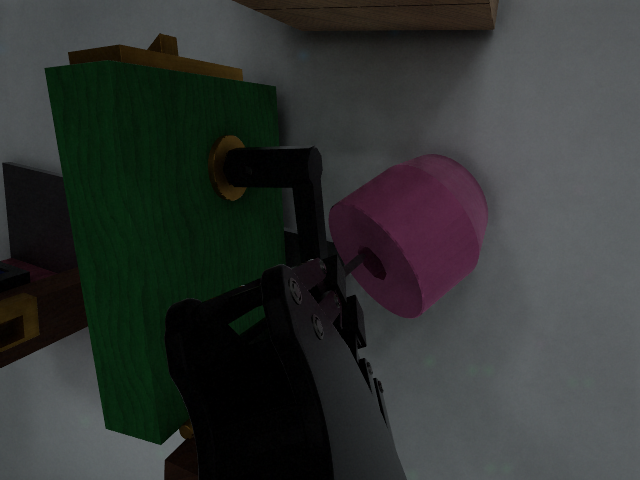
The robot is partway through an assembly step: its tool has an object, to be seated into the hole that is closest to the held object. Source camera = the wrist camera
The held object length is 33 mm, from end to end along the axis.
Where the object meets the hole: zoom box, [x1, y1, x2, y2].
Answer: [300, 200, 410, 310]
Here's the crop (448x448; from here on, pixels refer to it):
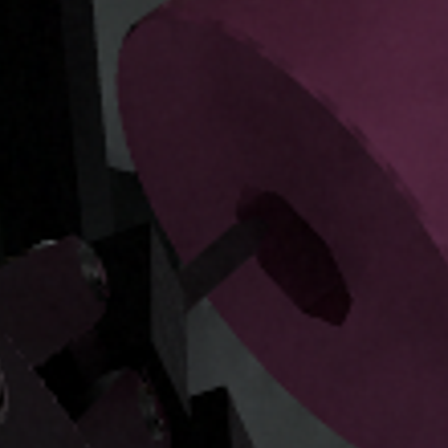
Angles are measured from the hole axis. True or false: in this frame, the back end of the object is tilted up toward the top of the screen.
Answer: False
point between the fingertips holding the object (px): (107, 360)
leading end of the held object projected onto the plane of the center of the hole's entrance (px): (290, 202)
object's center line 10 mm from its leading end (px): (192, 283)
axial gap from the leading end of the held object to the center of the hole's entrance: 3.3 mm
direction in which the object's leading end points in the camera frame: [0.69, -0.54, 0.48]
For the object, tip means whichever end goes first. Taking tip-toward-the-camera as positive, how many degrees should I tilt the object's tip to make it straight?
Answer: 9.1 degrees
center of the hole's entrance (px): (292, 255)
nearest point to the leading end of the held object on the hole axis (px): (266, 274)
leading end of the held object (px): (263, 221)
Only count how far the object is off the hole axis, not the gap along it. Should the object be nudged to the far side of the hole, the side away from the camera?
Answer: Yes
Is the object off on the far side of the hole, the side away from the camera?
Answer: No
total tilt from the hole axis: 9.9 degrees
